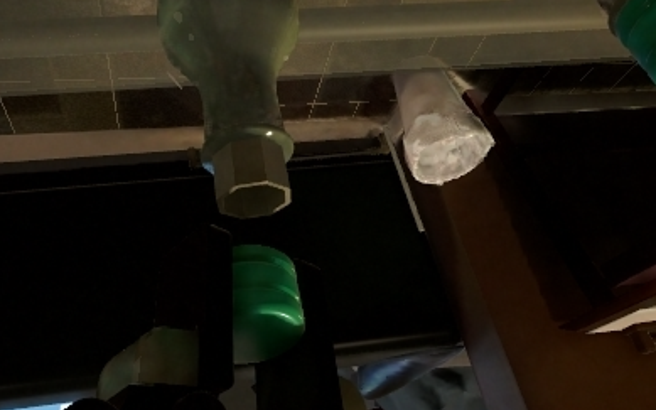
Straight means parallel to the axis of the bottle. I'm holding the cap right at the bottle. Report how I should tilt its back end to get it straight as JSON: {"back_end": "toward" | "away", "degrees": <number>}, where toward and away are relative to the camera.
{"back_end": "away", "degrees": 14}
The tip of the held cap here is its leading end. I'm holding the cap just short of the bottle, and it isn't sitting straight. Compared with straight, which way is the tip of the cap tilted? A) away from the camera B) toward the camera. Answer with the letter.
A
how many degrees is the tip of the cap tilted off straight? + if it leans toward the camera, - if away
-14°
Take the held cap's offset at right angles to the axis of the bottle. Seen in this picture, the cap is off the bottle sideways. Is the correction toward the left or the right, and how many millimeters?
Toward the right, 4.9 mm
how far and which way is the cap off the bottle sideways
4.9 mm left
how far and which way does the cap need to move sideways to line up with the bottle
4.9 mm right
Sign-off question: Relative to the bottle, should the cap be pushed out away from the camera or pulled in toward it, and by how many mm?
In toward the camera, 8.3 mm
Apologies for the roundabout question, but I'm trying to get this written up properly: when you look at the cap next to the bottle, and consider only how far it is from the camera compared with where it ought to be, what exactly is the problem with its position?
It's too far from the camera
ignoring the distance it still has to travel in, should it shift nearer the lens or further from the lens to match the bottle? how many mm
nearer the lens, 8.3 mm
